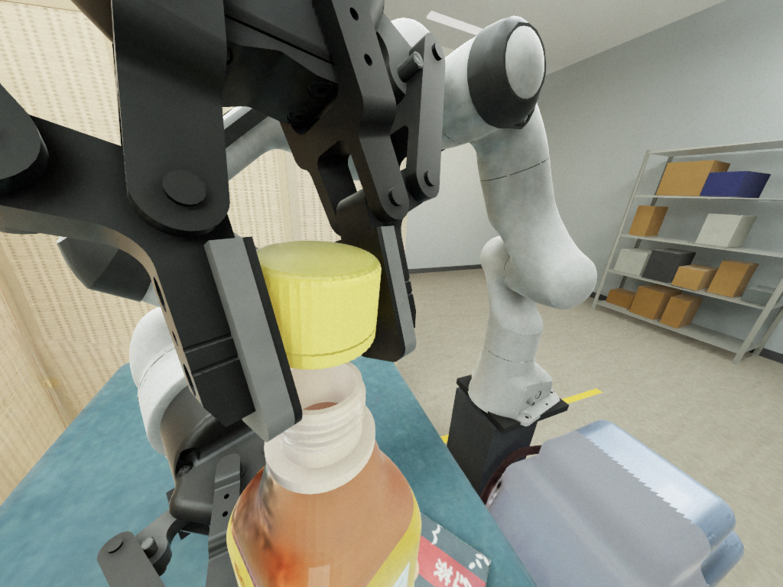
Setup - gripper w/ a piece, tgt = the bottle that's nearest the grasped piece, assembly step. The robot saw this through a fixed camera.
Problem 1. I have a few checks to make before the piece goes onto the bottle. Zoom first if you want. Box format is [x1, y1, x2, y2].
[200, 150, 500, 450]
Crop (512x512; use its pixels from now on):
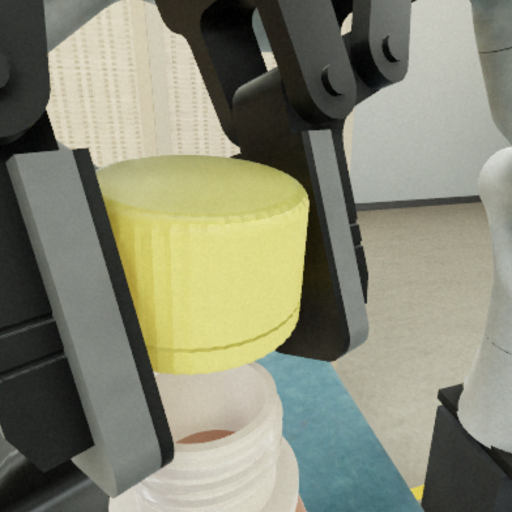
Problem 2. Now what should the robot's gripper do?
Swing the piece's top 2.6 degrees left and 4.5 degrees away from the camera, pivoting on its bottom. Then push it straight on.
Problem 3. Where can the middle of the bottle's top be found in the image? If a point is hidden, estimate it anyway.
(203, 394)
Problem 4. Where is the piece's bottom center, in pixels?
(200, 310)
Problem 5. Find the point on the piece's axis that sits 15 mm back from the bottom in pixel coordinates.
(199, 222)
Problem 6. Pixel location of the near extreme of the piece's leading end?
(204, 377)
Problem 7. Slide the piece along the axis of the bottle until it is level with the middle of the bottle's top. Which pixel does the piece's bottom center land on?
(205, 395)
